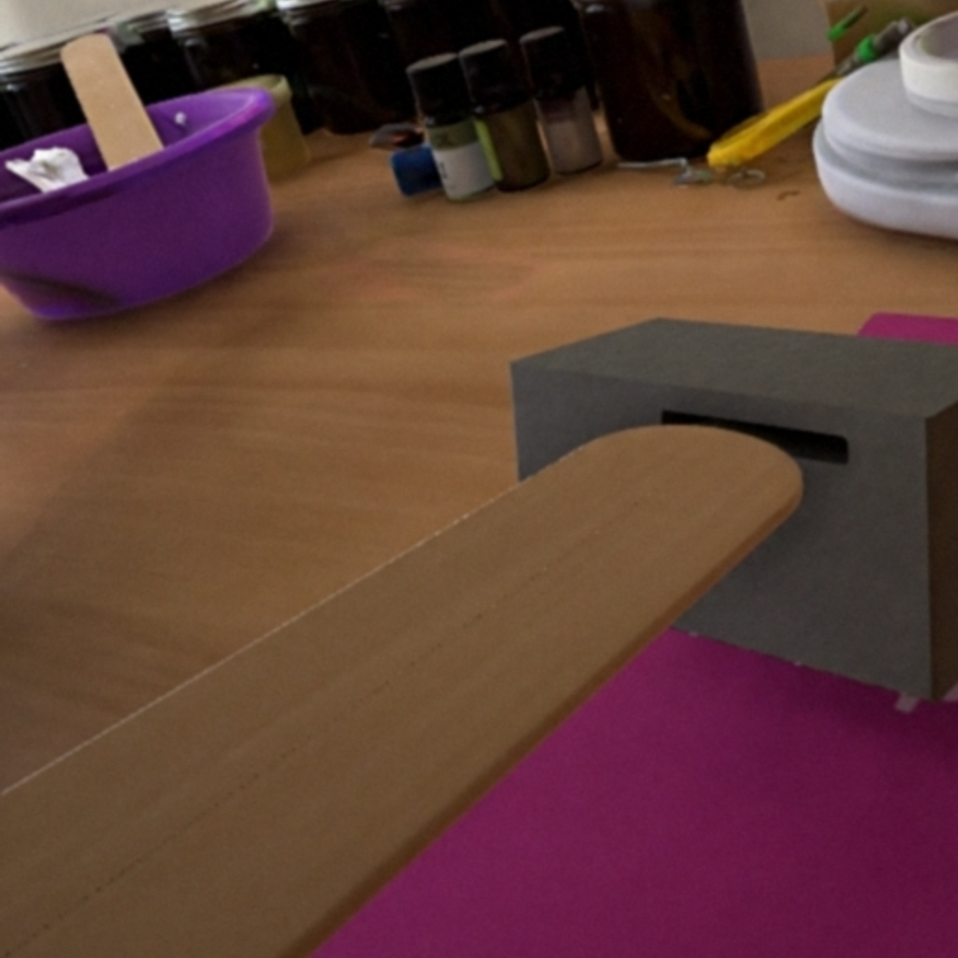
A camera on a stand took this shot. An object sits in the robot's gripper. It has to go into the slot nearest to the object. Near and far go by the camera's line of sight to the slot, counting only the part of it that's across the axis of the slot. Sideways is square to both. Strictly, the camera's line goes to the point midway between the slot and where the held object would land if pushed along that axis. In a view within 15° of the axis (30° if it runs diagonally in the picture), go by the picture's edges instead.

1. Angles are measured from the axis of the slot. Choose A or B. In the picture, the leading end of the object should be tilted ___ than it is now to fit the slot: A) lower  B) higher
A

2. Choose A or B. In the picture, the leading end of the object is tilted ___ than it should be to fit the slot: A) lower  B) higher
B

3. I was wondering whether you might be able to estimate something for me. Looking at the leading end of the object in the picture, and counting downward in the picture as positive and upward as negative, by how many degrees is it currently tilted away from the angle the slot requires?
-6°

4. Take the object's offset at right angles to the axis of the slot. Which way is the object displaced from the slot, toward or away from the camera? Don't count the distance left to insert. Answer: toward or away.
toward

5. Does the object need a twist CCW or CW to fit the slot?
It needs a 7° twist CCW.

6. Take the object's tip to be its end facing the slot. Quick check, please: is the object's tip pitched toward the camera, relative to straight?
No

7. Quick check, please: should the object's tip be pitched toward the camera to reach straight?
Yes
